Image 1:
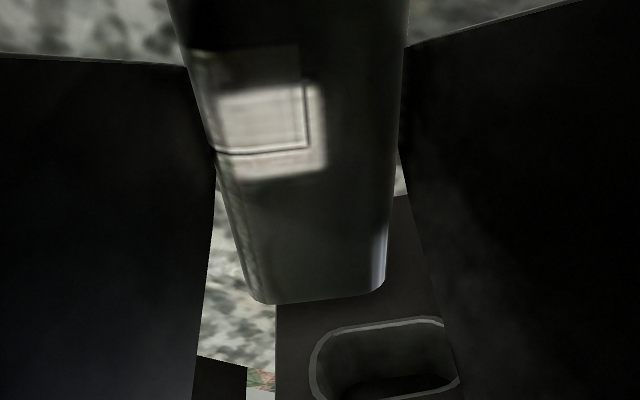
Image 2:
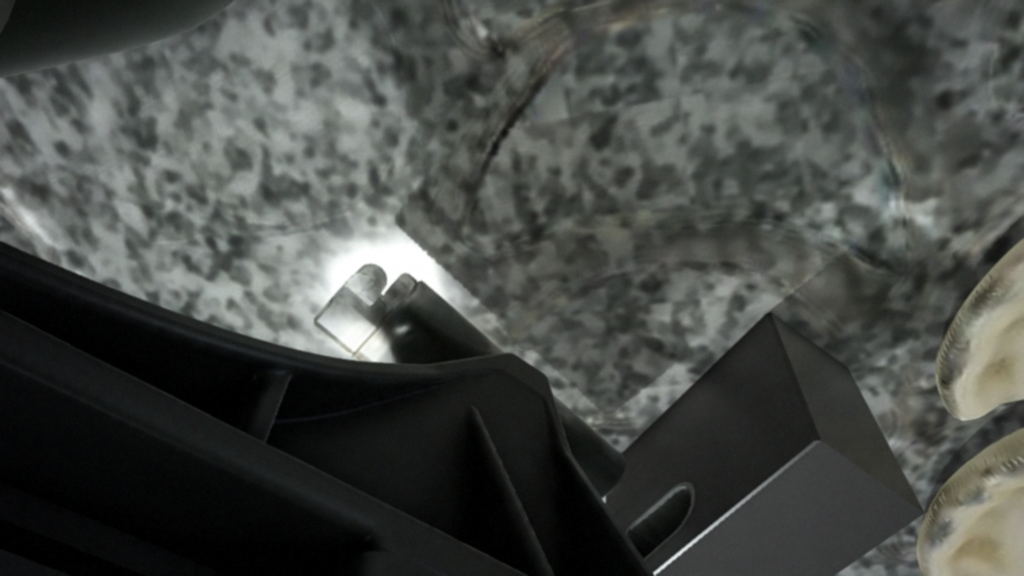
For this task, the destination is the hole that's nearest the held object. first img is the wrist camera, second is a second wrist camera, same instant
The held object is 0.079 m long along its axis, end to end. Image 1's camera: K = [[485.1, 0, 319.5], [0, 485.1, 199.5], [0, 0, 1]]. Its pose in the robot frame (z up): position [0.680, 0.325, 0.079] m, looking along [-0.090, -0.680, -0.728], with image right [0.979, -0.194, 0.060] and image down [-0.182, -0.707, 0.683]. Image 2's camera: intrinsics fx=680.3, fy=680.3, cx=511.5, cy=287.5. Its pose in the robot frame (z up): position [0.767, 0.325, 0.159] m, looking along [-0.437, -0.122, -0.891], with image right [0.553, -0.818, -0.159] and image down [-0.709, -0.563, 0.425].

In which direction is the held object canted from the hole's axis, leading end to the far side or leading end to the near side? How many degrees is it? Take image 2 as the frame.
5.5° to the far side
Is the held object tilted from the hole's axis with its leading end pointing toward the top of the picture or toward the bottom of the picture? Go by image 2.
down
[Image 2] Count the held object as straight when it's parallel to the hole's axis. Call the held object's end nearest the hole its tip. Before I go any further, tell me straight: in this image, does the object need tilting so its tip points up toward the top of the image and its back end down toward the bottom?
Yes
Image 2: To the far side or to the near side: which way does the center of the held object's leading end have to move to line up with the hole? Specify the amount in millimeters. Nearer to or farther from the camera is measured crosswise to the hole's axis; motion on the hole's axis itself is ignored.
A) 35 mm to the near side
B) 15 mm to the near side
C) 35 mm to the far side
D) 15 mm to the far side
B
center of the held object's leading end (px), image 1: (317, 275)
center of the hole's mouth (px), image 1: (388, 358)
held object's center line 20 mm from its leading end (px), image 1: (308, 191)
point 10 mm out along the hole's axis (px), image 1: (382, 327)
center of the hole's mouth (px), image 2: (654, 527)
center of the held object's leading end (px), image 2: (594, 491)
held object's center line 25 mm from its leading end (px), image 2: (520, 429)
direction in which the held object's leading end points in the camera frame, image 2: [0.74, 0.65, 0.19]
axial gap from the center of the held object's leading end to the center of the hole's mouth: 11 mm
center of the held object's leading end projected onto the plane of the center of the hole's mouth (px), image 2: (628, 513)
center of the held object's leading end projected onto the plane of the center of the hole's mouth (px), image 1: (328, 308)
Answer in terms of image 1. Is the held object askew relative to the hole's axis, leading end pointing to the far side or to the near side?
far side
